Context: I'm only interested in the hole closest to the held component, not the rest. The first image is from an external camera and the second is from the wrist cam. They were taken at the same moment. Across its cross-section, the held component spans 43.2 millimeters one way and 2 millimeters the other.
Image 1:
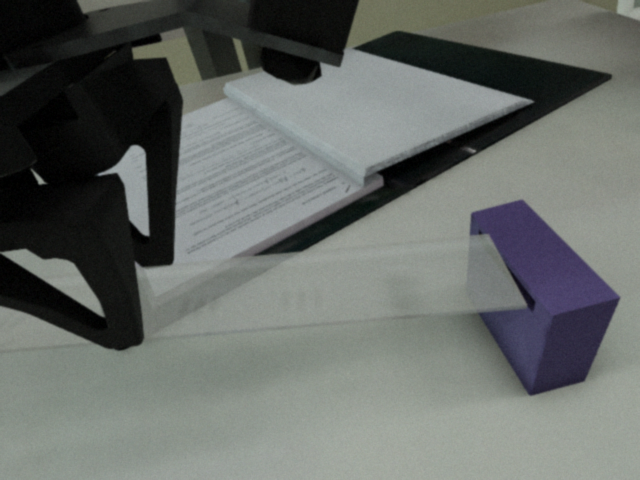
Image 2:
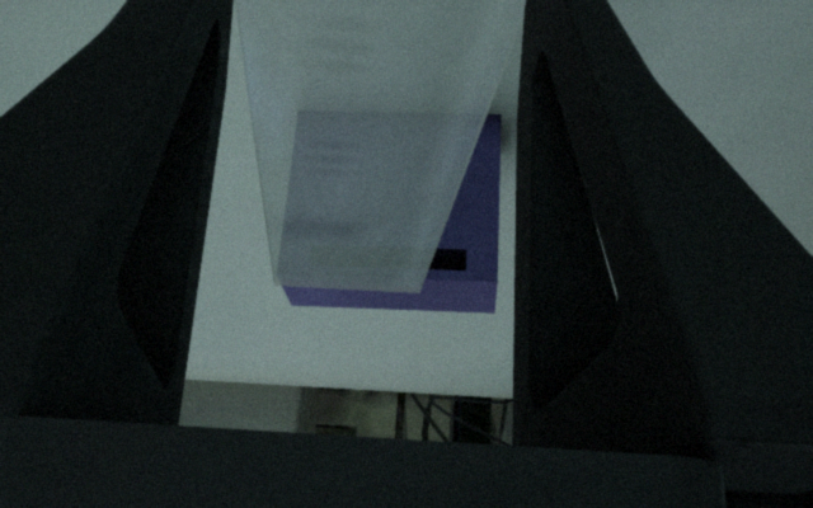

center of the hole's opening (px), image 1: (503, 267)
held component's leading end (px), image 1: (505, 267)
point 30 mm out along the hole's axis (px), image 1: (439, 284)
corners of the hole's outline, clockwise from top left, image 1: (479, 229), (535, 302), (533, 313), (478, 240)
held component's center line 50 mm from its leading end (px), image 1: (383, 278)
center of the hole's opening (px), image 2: (387, 257)
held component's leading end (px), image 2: (347, 286)
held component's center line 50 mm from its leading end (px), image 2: (354, 225)
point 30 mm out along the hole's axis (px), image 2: (379, 213)
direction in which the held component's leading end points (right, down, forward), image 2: [-0.10, 0.33, 0.94]
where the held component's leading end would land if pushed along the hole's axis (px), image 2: (350, 293)
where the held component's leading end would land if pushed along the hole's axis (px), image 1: (520, 263)

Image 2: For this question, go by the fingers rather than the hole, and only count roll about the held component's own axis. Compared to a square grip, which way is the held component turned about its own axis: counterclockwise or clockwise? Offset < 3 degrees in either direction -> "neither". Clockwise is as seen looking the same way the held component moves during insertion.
neither

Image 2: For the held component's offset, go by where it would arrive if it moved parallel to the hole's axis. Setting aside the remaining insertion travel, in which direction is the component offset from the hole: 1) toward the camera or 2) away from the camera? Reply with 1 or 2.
1

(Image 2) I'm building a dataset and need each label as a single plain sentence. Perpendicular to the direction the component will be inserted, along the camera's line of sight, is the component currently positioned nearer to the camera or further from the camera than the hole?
It is positioned nearer to the camera.

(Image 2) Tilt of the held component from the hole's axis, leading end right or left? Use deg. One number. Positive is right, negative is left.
-8

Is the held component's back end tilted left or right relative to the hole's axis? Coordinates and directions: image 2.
right

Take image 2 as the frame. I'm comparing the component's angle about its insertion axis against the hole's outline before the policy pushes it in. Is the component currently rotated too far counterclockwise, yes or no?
Yes.

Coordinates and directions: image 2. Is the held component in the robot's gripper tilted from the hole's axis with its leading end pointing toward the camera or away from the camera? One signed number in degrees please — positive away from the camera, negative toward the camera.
7

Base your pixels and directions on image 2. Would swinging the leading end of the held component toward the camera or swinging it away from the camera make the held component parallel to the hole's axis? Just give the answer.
toward
